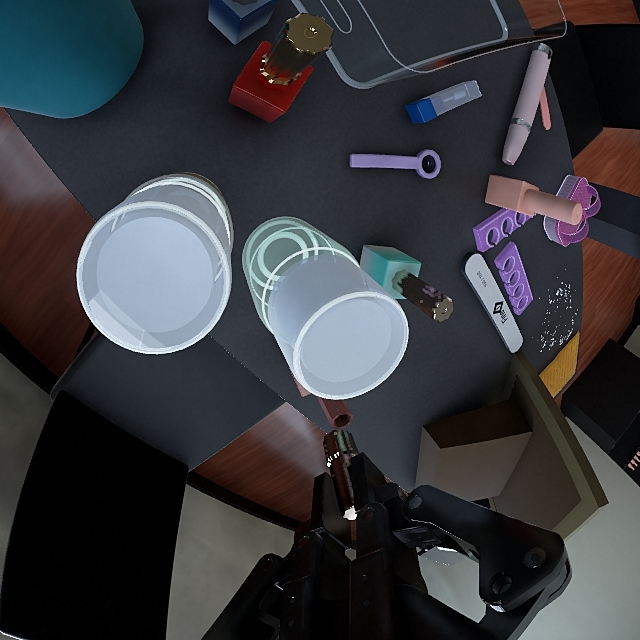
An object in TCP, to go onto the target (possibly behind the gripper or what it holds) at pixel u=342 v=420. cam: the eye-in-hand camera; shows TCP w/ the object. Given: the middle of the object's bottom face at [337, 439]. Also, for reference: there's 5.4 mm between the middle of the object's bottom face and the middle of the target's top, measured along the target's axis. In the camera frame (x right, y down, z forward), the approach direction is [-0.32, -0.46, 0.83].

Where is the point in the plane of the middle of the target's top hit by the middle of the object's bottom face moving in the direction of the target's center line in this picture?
[334, 432]

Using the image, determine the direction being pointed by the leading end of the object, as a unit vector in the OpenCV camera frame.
[-0.17, -0.45, 0.88]

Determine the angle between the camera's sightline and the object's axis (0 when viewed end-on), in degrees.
50°

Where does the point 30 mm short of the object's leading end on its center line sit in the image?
[350, 482]

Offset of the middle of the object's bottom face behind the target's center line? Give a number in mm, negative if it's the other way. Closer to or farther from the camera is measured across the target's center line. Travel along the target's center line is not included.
6.1

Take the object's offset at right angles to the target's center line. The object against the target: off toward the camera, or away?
away

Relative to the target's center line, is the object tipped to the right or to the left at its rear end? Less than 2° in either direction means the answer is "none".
left

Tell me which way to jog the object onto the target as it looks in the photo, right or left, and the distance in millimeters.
Right, 7.1 millimeters
